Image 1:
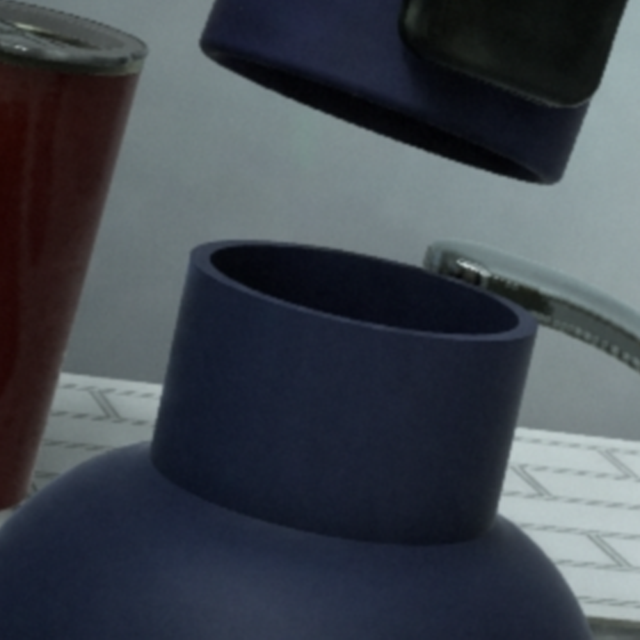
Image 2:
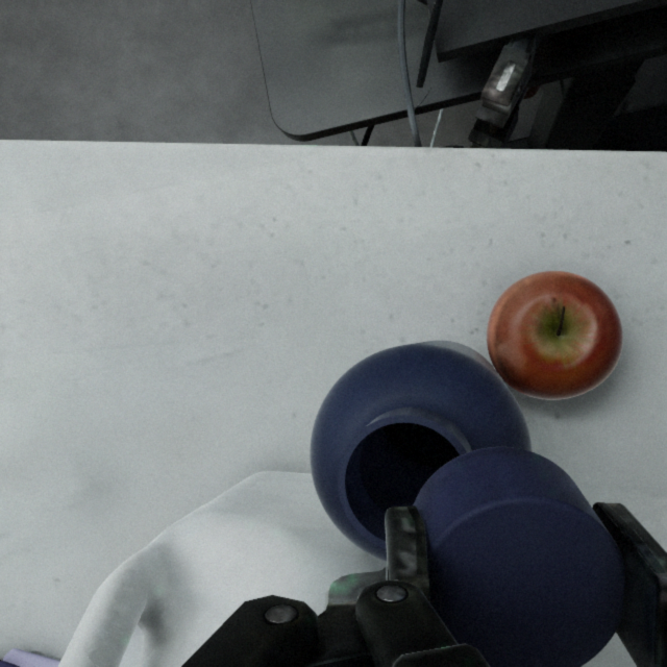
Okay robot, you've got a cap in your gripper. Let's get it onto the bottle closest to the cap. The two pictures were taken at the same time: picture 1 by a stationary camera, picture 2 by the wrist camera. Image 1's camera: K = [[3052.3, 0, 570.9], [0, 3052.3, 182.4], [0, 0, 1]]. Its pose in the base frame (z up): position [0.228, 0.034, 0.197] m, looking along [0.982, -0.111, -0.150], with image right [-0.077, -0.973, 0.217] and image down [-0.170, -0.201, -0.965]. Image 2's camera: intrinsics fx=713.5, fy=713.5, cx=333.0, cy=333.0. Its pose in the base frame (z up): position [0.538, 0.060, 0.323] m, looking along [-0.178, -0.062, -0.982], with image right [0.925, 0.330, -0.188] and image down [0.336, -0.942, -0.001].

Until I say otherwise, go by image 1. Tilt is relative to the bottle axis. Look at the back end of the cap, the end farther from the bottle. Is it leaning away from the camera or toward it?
Away
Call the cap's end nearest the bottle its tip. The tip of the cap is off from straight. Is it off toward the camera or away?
toward
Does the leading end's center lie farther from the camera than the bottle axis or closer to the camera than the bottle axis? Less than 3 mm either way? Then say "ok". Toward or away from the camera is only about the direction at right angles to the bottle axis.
Farther
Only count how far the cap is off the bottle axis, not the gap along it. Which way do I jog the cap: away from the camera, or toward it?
toward
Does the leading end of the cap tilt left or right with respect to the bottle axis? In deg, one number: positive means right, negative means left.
-9
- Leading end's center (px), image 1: [377, 119]
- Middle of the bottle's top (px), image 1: [365, 288]
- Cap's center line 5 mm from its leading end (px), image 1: [393, 77]
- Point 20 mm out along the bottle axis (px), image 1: [406, 99]
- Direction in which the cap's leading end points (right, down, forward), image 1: [-0.35, 0.93, -0.08]
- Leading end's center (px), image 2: [497, 528]
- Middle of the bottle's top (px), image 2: [405, 484]
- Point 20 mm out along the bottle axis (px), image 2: [398, 501]
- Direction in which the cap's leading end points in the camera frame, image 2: [0.04, -0.22, 0.97]
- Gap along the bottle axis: 13.9 mm
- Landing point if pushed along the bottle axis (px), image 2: [495, 514]
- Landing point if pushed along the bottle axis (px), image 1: [351, 241]
